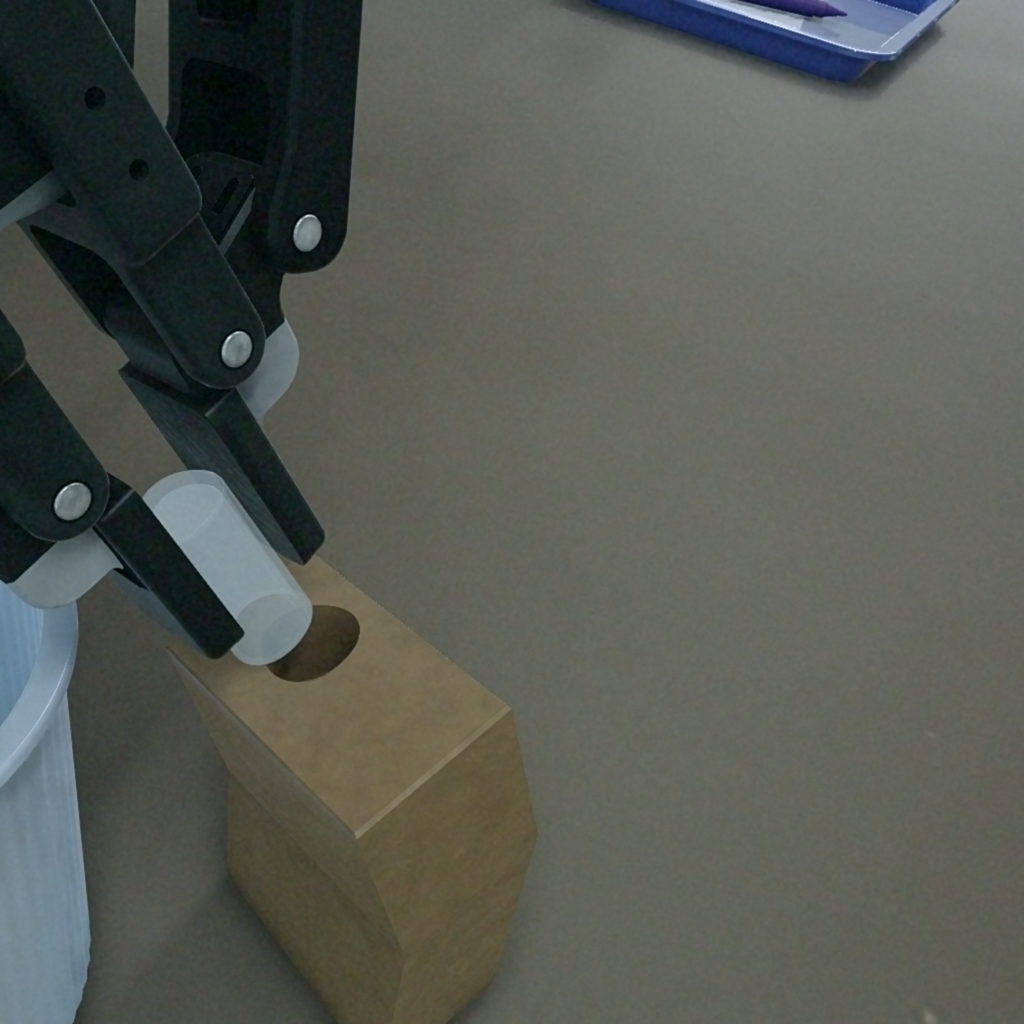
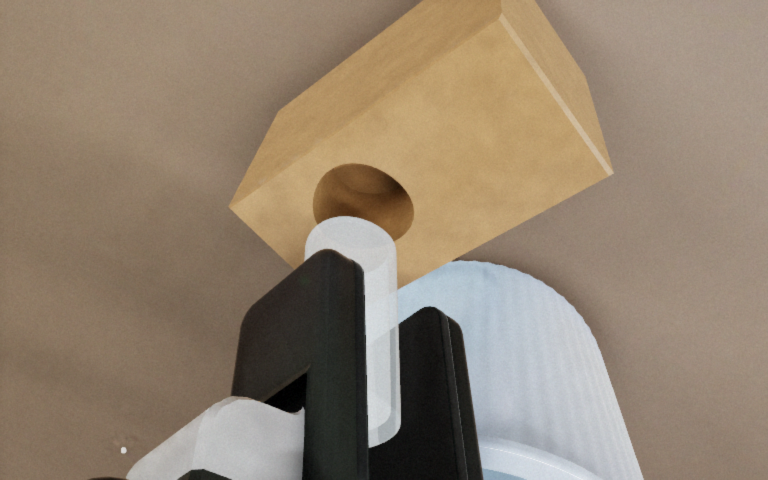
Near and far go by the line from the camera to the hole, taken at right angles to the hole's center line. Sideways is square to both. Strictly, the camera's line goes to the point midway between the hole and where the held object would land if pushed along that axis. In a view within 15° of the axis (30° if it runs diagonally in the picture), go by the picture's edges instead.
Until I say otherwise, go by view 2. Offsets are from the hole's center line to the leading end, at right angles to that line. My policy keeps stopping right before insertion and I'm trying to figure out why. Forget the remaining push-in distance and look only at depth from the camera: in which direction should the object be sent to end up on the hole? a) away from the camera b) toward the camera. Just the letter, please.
b

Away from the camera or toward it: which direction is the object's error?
Away from the camera.

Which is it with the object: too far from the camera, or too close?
Too far from the camera, 6.6 mm.

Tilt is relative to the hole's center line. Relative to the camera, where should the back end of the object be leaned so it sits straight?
Toward the camera

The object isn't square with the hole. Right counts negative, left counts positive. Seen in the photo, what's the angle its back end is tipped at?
-9°
